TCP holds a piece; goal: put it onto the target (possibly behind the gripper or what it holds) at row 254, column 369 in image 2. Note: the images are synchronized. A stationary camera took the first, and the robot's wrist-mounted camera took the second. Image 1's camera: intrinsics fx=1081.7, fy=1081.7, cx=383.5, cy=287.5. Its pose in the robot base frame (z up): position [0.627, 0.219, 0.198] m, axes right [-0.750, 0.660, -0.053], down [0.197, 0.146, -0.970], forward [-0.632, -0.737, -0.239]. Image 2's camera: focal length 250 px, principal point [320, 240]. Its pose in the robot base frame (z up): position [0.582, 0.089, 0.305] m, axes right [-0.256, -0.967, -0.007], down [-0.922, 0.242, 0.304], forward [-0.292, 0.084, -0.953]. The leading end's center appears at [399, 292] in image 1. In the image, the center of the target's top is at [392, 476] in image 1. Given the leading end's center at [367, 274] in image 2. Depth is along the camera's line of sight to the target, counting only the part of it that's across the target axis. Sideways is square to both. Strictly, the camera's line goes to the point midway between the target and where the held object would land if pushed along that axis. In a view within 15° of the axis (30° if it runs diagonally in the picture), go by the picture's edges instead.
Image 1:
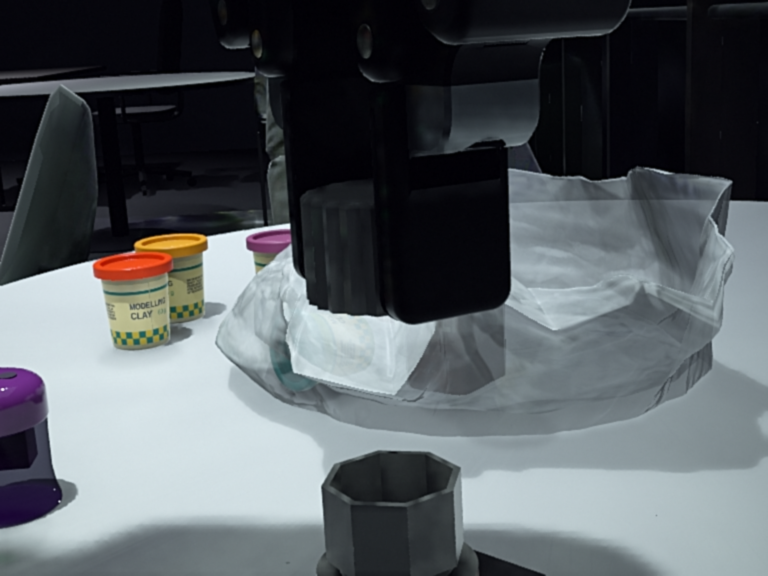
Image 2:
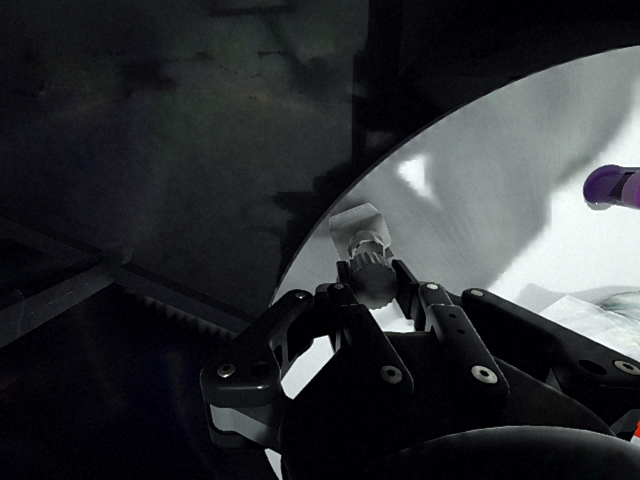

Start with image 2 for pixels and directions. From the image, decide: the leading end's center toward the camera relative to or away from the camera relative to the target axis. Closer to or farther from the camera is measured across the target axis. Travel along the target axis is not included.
Toward
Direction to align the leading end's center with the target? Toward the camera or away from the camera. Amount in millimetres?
Away, 4.1 mm
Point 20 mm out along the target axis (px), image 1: [386, 378]
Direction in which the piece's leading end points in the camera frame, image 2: [-0.01, -0.30, 0.95]
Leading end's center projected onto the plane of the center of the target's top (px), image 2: [359, 253]
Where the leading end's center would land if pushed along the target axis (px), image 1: [409, 492]
